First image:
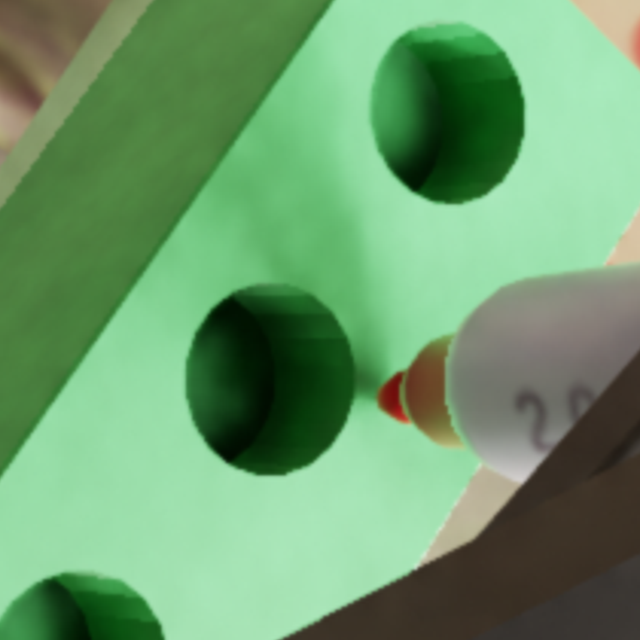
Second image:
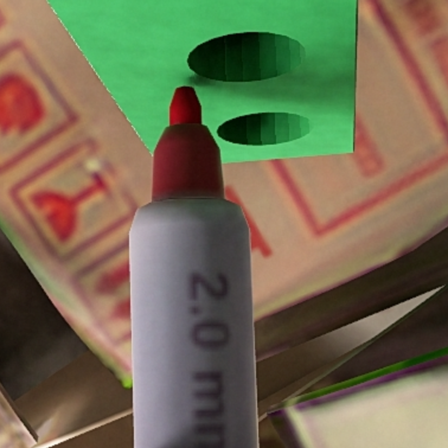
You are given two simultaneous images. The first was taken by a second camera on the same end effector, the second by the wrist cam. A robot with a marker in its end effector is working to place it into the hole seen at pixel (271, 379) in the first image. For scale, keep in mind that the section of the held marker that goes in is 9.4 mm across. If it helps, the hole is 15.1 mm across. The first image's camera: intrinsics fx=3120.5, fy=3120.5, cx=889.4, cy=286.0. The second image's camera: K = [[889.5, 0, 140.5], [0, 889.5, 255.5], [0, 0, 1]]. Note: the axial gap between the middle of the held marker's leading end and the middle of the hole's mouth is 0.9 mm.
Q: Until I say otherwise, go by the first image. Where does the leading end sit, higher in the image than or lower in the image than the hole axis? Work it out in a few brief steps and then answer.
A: Leading end at (385, 399), hole at (271, 379)
Gap along the axis ≈ 0.9 mm
Pushed straight in, it lands at (379, 399)
Its miss has a component of 19.4 px toward the bottom of the picture
Scale that way ≈ 12.61 px/mm
Offset = 19.4 / 12.61 = 1.5 mm
So: lower

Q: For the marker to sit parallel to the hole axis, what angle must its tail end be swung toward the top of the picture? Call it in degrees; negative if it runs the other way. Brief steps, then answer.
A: Leading end at (385, 399)
20 mm back along its center line: (542, 382)
If it were straight, that would be at (529, 400)
The difference has a component of 18.3 px toward the top of the picture
At about 13.25 px/mm, that's 18.3 / 13.25 = 1.4 mm
Its tail end leans asin(1.4 / 20) = 4° that way, so its leading end points toward the bottom of the picture
So: -4

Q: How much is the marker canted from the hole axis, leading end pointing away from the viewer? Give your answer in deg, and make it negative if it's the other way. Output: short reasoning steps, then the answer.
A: If it were straight, the marker would be seen about 32° from end-on
It's seen about 36° from end-on
Its tail end leans 36 - 32 = 4° away from the viewer, so its leading end points toward the viewer
So: -4

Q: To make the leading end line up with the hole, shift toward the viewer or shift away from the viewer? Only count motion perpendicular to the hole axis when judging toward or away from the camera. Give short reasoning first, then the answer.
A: The first image: leading end at (385, 399), hole at (271, 379)
The second image: leading end at (184, 85), hole at (245, 58)
Let g be the gap along the axis, d the offset away from the first image's camera, and s the offset downward in the first image
s ≈ 1.5 mm
In the first image it looks 9.0 mm out along the axis: 0.5 g + 0.86 d - 0.01 s = 9.0
In the second image it looks 3.0 mm out along the axis: 0.91 g + 0.27 d - 0.31 s = 3.0
Solving: g = 0.8 mm, d = 10.0 mm
So: toward
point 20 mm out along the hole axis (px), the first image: (411, 379)
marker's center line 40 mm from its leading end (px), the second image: (194, 383)
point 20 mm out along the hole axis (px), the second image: (252, 208)
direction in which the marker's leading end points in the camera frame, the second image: [-0.03, -0.99, 0.12]
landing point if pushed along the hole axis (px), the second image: (184, 79)
